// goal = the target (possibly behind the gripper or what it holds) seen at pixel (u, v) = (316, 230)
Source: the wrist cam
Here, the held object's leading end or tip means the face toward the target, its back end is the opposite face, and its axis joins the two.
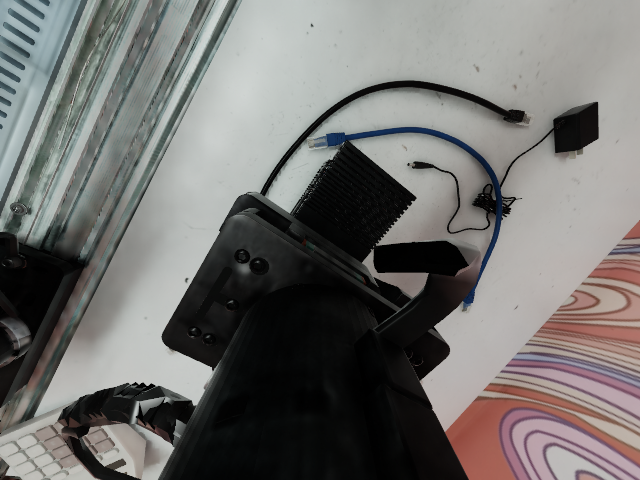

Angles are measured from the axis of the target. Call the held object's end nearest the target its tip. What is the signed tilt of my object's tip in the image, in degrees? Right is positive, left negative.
10°

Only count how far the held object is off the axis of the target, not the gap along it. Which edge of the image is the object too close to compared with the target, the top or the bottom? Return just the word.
top

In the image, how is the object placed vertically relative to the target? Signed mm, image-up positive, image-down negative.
+3.8 mm
